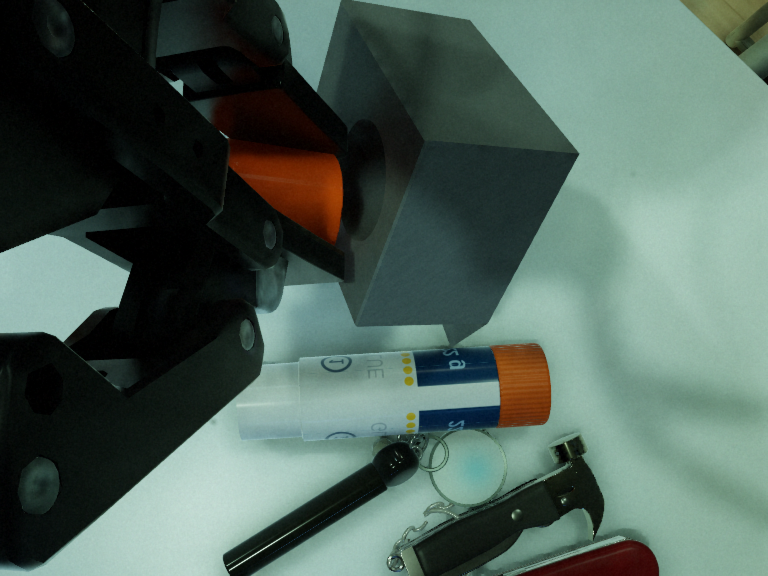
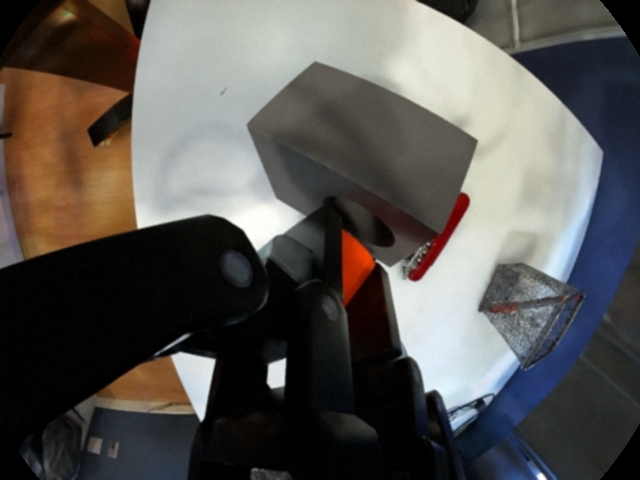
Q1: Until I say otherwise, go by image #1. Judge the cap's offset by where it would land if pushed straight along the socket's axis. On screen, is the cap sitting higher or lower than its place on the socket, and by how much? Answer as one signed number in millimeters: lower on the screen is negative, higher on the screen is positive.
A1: -7.4 mm
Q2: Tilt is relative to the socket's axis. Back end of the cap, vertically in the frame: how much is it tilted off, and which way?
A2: 5°, up
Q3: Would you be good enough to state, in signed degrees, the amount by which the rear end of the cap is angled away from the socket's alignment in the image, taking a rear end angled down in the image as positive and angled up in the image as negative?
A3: -5°
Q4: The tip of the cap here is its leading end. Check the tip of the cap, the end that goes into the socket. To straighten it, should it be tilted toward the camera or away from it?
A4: Away from it
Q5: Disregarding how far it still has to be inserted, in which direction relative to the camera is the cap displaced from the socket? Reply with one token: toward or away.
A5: away
